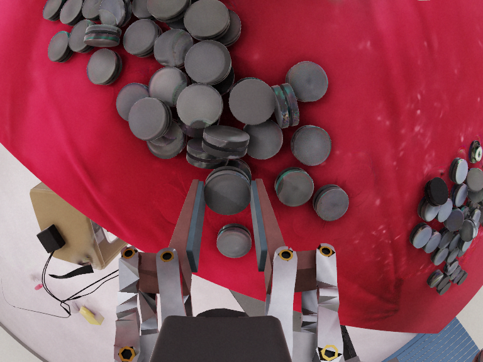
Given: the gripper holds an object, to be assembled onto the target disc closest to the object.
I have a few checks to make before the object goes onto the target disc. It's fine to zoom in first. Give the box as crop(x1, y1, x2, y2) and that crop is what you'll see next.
crop(180, 140, 280, 240)
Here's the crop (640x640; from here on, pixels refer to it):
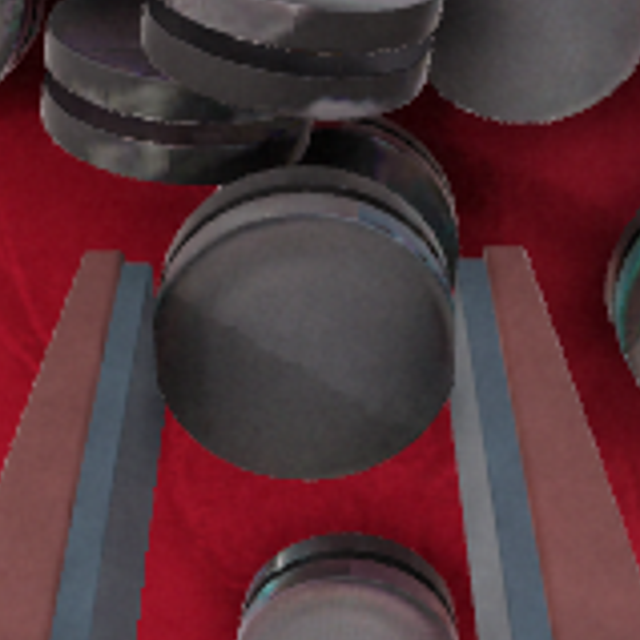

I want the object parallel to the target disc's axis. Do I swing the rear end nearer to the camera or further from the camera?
Nearer

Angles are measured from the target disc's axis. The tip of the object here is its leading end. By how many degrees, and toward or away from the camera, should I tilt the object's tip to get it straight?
6.4 degrees, away from the camera.

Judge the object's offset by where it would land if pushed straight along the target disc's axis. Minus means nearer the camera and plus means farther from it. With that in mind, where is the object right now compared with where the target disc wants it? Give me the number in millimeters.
-1.3 mm

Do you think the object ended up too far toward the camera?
Yes

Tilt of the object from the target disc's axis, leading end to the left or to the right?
Left

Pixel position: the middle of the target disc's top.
(330, 255)

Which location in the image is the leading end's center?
(305, 298)

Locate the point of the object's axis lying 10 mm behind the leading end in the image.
(305, 341)

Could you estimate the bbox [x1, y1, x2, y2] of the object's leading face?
[160, 164, 449, 420]

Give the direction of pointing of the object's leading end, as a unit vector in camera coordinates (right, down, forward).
[-0.06, -0.44, 0.90]

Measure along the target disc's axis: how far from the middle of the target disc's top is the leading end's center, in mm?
20.0 mm

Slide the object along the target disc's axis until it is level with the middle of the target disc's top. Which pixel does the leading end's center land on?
(314, 242)

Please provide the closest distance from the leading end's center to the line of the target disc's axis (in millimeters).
2.6
